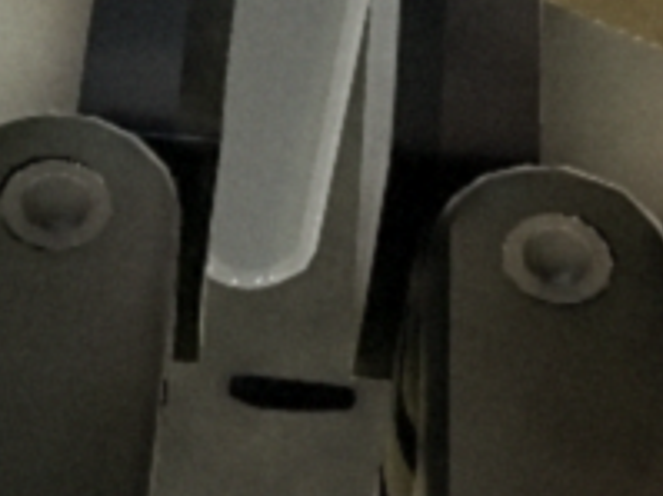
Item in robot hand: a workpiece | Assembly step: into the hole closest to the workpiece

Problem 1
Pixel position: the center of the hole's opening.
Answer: (291, 395)
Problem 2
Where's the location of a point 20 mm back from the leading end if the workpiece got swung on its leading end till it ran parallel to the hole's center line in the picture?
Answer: (258, 176)
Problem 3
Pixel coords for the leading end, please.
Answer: (240, 279)
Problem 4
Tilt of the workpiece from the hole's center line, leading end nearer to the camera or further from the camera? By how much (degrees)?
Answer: 11 degrees nearer
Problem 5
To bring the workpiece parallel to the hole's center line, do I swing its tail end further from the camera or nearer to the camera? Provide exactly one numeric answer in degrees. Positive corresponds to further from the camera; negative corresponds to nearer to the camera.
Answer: -11
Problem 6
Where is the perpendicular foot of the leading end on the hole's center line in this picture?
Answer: (323, 263)
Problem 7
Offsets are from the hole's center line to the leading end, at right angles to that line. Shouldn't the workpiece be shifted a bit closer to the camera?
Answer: No
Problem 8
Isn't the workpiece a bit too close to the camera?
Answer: Yes
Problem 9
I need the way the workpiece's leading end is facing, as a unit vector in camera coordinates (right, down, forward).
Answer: [-0.07, 0.59, 0.80]
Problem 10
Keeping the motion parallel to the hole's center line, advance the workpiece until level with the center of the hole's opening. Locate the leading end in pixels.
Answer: (218, 409)
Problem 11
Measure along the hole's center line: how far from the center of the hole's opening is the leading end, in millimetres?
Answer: 31.6 mm
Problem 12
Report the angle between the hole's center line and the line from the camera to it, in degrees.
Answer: 19
